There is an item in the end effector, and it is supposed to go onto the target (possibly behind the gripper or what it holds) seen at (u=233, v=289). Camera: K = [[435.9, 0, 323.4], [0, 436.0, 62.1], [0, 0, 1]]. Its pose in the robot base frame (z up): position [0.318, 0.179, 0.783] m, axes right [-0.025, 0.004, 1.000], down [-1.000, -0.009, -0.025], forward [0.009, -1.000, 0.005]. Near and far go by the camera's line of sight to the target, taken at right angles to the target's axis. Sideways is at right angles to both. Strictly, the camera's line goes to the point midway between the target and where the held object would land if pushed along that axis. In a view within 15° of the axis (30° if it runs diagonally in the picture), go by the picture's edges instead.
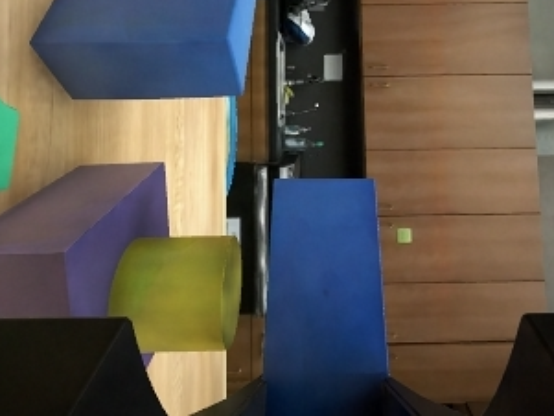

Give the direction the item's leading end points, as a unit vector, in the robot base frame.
[0.02, 0.00, -1.00]
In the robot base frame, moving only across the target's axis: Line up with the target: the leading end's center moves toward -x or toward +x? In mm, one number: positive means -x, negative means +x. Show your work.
Move toward the bottom of the picture ≈ -5.4 mm, along [-0.89, 0.46, 0.00]
Move further from the camera ≈ -5.6 mm, along [-0.46, -0.89, 0.00]
x: -5.4 × -0.89 + -5.6 × -0.46 = 7.4 mm
Answer: -7.4
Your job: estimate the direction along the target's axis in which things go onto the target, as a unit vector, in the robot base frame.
[0.00, 0.00, -1.00]
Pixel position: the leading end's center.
[276, 304]
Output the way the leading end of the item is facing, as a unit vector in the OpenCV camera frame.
[-1.00, 0.00, -0.01]
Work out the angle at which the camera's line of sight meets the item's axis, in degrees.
85
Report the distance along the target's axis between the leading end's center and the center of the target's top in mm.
16.0 mm
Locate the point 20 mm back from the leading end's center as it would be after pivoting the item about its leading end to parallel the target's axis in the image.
[328, 303]
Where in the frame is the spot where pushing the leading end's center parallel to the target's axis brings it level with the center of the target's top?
[234, 305]
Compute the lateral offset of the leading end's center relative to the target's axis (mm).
7.8
